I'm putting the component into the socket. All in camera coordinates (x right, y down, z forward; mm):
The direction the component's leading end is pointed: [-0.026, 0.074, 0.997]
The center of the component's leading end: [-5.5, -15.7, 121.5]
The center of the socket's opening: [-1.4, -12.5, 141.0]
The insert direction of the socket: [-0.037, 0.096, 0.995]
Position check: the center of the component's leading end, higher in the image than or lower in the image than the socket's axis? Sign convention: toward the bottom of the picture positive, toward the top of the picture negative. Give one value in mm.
-1.3
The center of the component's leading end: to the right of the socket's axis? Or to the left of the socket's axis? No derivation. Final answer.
left
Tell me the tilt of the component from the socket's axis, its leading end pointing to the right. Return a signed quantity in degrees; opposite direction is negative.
1
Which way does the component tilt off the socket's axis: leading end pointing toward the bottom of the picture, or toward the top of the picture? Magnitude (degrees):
1° up
